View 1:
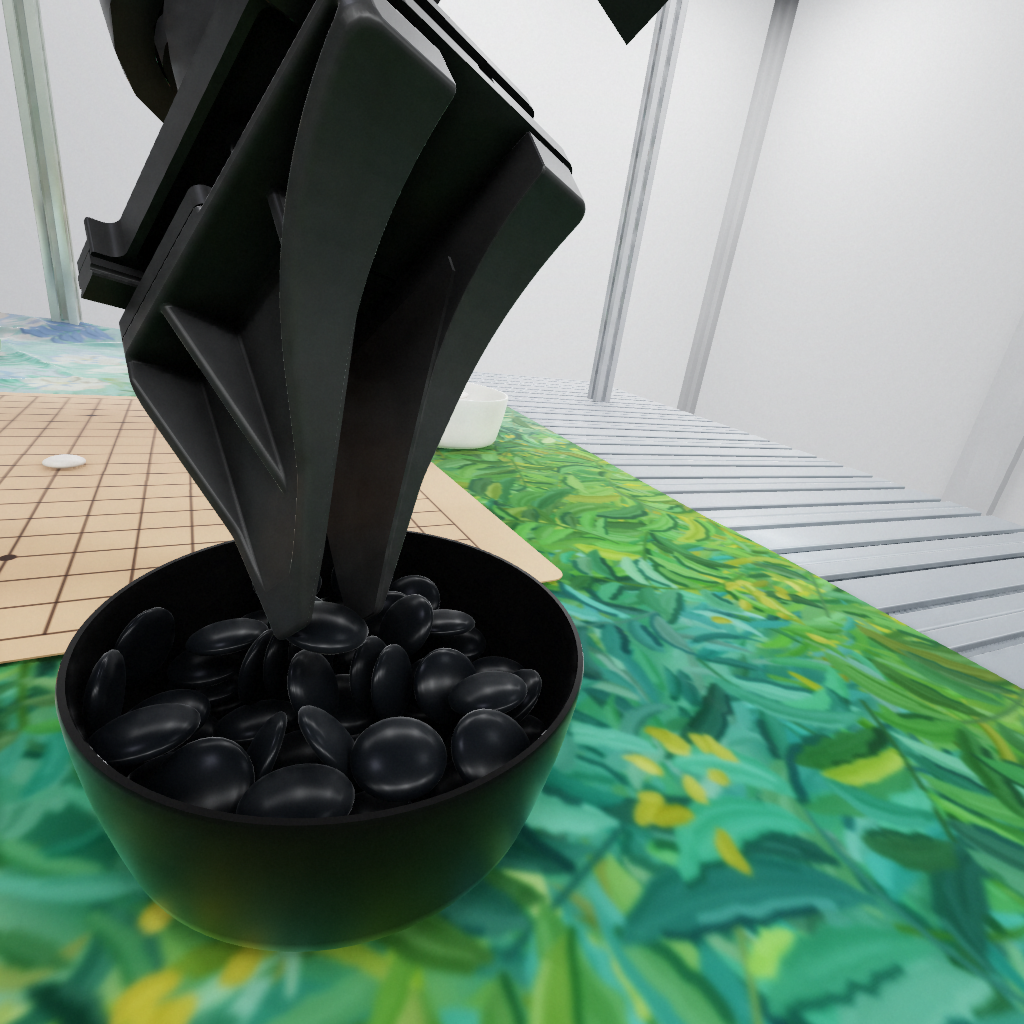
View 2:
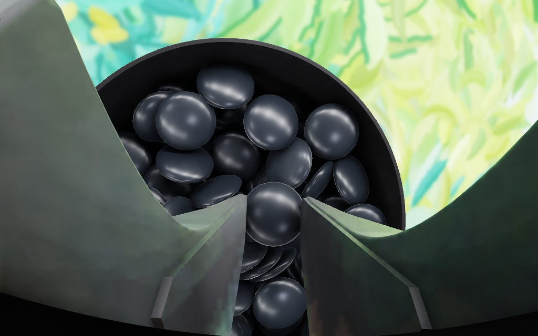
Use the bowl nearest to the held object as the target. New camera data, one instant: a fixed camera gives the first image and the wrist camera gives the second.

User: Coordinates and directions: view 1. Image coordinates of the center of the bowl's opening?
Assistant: (354, 618)

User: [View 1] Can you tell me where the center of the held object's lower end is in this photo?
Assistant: (324, 631)

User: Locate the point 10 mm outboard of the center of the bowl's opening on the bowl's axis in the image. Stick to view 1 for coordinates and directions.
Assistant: (355, 587)

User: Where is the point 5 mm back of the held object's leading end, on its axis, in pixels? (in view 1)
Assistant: (328, 614)

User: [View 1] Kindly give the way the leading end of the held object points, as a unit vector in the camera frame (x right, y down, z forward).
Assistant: [-0.30, 0.91, 0.29]

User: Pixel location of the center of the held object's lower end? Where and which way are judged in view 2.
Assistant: (273, 213)

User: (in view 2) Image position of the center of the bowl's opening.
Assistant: (237, 224)

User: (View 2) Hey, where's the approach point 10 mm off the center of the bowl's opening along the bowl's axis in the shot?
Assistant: (241, 228)

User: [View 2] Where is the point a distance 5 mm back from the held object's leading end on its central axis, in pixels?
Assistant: (274, 213)

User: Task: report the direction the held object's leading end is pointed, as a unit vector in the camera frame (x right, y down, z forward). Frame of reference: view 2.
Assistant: [-0.06, 0.11, 0.99]

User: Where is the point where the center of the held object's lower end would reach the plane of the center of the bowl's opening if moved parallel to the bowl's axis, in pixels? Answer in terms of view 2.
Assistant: (271, 212)

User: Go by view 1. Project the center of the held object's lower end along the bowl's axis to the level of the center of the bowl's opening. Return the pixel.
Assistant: (323, 641)

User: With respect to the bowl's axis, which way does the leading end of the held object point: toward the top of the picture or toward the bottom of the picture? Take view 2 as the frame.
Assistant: down

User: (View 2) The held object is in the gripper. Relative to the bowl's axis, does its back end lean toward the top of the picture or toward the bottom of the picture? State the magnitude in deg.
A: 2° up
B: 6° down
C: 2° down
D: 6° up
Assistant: D

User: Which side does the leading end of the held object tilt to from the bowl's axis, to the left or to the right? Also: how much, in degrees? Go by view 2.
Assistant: right, 9°

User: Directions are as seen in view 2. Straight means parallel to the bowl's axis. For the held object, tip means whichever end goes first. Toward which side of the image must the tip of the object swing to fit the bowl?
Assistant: Left

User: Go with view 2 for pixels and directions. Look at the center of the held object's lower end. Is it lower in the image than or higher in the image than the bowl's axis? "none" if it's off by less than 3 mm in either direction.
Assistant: higher
